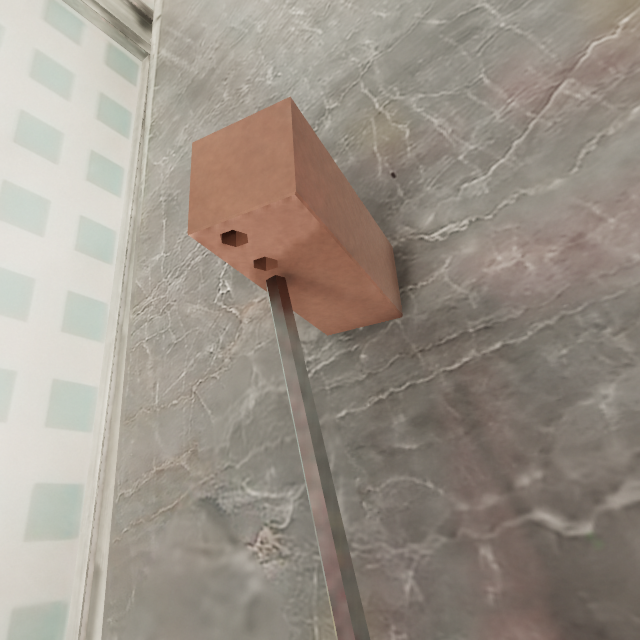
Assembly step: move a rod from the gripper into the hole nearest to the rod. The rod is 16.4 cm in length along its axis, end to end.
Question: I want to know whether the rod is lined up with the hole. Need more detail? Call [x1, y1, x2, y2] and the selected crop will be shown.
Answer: [170, 240, 340, 410]
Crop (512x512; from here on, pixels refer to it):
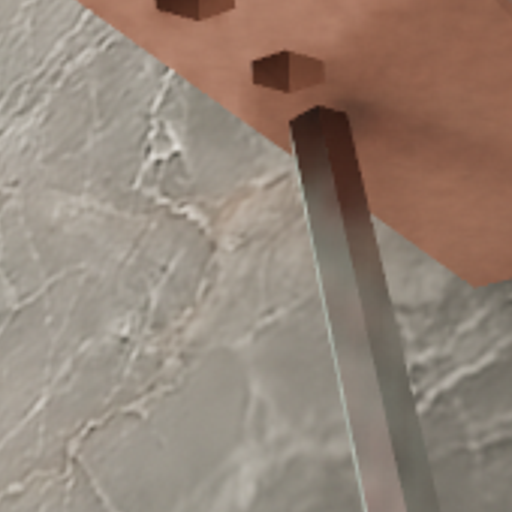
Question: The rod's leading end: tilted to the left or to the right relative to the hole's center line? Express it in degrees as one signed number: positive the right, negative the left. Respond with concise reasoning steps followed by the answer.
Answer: Leading end at (318,128)
20 mm back along its center line: (363,334)
If it were straight, that would be at (327,372)
The difference has a component of 36.4 px to the right
At about 14.14 px/mm, that's 36.4 / 14.14 = 2.6 mm
Its rear end leans asin(2.6 / 20) = 7° that way, so its leading end points to the left
So: -7
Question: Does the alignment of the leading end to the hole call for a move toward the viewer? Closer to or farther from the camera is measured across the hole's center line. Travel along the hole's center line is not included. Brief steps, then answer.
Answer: Leading end at (318,128), hole at (287,72)
Gap along the axis ≈ 3.0 mm
Pushed straight in, it lands at (317,94)
Its miss has a component of 22.9 px away from the viewer
Scale that way ≈ 6.55 px/mm
Offset = 22.9 / 6.55 = 3.5 mm
So: yes
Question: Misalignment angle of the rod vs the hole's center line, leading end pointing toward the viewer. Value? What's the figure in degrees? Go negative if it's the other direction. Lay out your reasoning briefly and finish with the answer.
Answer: If it were straight, the rod would be seen about 61° from end-on
It's seen about 47° from end-on
Its rear end leans 61 - 47 = 14° toward the viewer, so its leading end points away from the viewer
So: -14
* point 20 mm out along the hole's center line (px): (294,316)
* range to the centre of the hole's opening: 11.2 cm
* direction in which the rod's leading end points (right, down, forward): [-0.21, -0.76, 0.61]
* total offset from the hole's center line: 4.2 mm
